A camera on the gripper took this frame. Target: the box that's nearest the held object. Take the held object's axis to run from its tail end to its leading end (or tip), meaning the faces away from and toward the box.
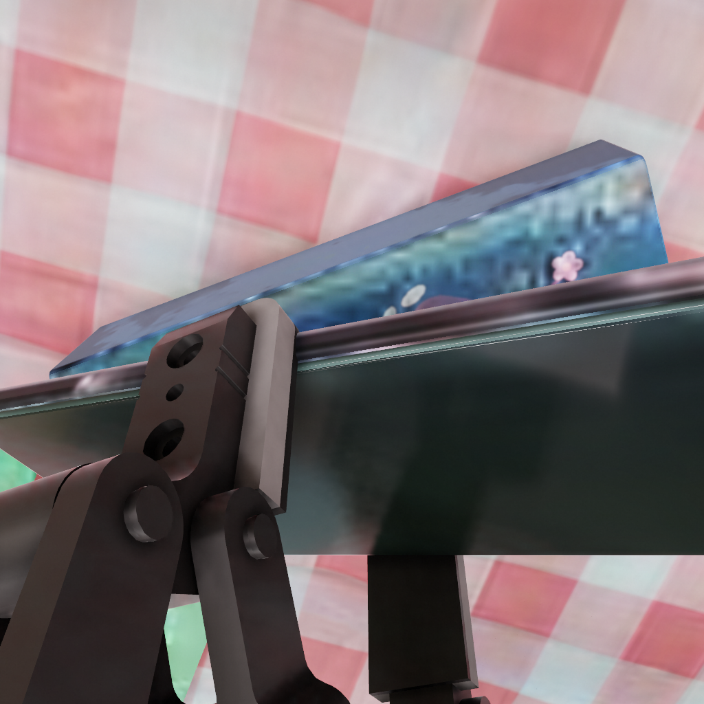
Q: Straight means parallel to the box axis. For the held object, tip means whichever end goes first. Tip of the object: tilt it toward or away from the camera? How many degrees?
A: Away, 29.4°
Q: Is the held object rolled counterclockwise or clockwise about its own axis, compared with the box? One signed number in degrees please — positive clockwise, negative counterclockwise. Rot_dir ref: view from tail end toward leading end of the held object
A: -1.5
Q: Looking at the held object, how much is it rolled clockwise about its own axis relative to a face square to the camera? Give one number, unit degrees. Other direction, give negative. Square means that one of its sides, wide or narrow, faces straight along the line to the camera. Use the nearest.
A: -33.7
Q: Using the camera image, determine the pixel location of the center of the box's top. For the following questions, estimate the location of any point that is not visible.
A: [358, 372]
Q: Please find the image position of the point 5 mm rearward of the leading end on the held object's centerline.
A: [341, 468]
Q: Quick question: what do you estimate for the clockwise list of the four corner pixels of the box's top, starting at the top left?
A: [45, 374], [647, 155], [694, 370], [142, 534]
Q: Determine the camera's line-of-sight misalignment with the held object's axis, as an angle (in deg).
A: 60.9
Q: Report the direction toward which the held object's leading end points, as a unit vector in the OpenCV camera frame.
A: [0.20, -0.77, 0.60]
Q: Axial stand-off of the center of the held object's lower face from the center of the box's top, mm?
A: 37 mm
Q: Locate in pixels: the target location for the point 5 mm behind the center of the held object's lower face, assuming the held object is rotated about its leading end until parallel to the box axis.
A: [344, 459]
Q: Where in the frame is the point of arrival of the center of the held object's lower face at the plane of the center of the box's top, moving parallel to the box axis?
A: [357, 371]
